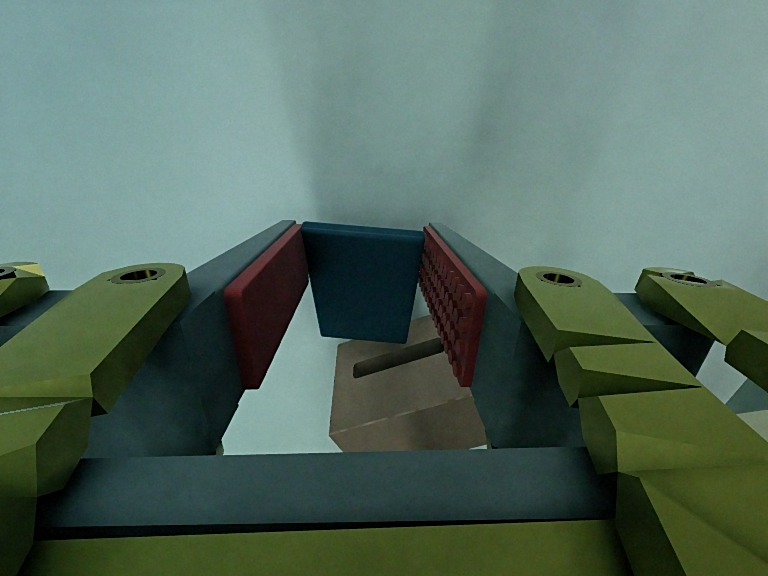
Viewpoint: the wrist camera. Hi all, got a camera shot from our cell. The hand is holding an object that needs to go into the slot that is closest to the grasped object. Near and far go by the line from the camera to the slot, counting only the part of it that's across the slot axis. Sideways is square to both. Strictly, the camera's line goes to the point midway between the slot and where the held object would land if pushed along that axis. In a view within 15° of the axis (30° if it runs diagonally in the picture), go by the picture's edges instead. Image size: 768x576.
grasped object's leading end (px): [363, 337]
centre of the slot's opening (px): [397, 357]
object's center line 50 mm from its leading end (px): [363, 257]
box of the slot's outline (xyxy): [352, 336, 445, 379]
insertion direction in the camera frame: [0.35, 0.77, 0.53]
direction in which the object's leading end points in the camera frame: [-0.04, 0.67, 0.74]
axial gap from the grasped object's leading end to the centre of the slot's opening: 12.8 mm
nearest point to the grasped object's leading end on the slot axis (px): [387, 339]
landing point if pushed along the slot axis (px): [374, 354]
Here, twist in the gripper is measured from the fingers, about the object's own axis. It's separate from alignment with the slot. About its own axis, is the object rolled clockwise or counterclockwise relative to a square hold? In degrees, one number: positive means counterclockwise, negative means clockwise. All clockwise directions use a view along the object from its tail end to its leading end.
-6
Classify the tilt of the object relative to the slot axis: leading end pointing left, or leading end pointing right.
left
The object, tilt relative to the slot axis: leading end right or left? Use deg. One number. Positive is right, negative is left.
-16
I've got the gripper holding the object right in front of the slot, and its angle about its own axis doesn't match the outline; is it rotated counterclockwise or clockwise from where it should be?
It's rotated 10° clockwise from where it should be.
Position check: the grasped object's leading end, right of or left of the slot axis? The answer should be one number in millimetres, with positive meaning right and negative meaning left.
-9.0
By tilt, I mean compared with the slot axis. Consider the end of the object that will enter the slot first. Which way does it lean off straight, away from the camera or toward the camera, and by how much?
Away from the camera, 22°
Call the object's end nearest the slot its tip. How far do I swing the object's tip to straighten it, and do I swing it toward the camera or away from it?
22°, toward the camera
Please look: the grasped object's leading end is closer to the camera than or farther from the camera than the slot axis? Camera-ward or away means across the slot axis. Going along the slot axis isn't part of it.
farther
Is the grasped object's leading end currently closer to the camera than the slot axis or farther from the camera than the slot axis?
farther
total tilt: 27°
